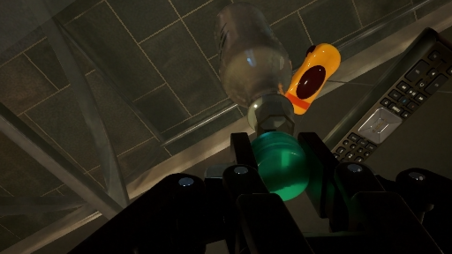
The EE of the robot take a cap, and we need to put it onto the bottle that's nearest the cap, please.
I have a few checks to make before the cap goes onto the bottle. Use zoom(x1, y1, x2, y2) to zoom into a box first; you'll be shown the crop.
zoom(180, 60, 320, 200)
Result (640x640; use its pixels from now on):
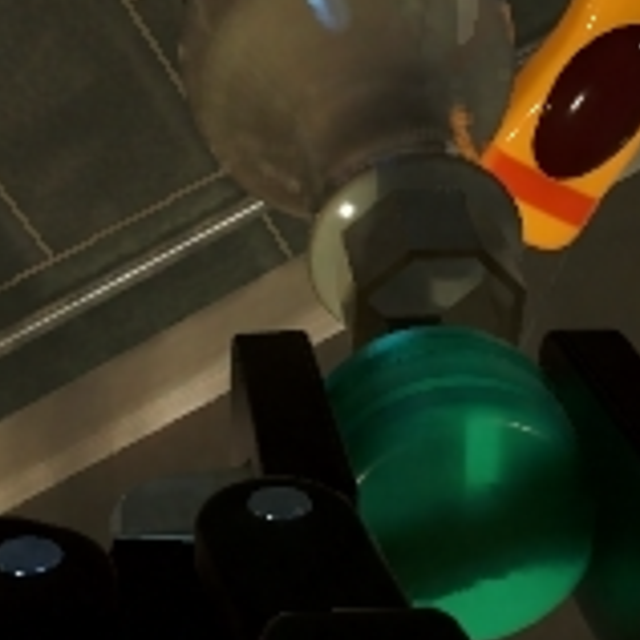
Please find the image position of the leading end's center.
(429, 441)
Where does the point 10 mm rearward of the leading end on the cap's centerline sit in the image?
(447, 496)
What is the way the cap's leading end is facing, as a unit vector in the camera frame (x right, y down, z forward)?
[-0.05, -0.44, 0.90]
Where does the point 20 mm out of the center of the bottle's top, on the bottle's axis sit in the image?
(475, 428)
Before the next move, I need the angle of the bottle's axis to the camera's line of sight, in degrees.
36.1
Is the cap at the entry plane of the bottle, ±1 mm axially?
No
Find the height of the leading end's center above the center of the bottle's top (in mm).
29.6
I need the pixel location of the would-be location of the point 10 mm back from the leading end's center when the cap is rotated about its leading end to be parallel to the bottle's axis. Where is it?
(449, 507)
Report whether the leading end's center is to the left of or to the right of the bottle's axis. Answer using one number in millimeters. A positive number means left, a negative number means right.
+4.7
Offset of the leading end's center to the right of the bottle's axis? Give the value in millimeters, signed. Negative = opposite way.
-4.7
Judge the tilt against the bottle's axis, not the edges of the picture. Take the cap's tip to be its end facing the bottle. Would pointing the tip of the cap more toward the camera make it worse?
No
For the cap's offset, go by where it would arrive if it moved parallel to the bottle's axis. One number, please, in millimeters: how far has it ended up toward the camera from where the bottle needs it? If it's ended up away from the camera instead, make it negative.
+8.1 mm
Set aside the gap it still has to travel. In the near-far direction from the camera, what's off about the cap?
It's too near the camera.
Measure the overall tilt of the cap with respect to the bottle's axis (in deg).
7.8
